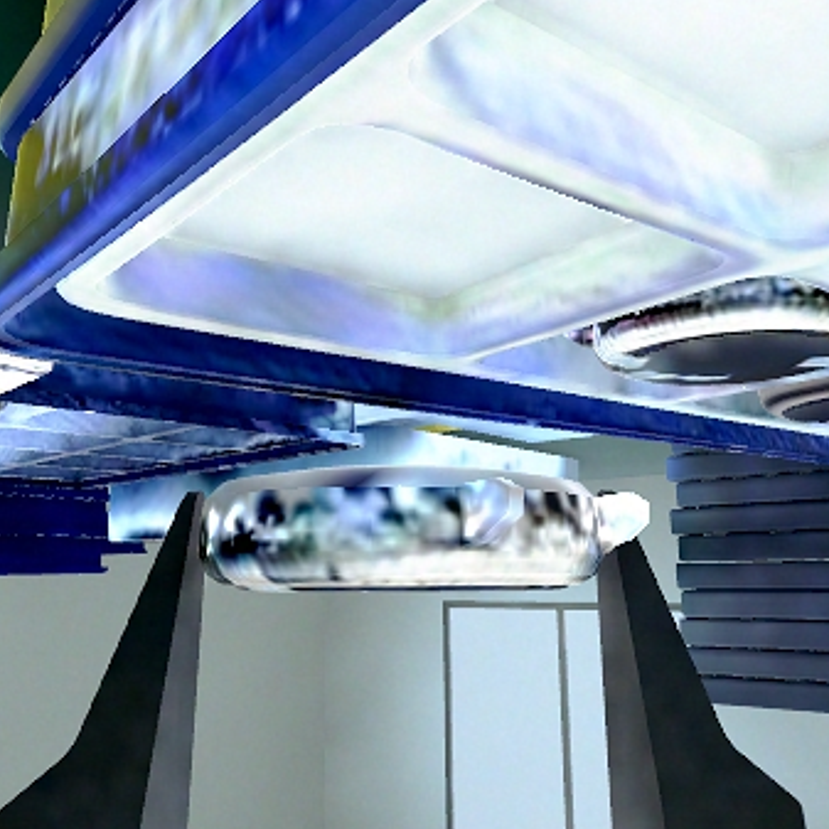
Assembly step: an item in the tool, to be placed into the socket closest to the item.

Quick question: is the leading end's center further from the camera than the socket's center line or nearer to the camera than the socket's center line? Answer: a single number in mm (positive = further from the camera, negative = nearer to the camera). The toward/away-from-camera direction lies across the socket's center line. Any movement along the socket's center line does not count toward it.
-2.4
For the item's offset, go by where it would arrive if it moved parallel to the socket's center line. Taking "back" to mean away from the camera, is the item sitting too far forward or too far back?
too far forward
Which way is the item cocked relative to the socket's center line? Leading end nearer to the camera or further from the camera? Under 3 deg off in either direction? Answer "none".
none
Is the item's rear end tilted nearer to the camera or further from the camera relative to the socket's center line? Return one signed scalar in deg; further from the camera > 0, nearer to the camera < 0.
0
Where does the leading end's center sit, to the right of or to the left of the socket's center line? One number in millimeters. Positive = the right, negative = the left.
-0.6
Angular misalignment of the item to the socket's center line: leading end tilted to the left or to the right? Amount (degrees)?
1 deg right
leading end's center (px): (403, 479)
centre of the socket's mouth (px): (406, 279)
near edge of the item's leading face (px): (402, 455)
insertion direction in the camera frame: [-0.01, -0.98, 0.20]
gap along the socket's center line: 25.4 mm
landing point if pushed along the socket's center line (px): (401, 273)
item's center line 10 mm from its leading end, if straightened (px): (404, 566)
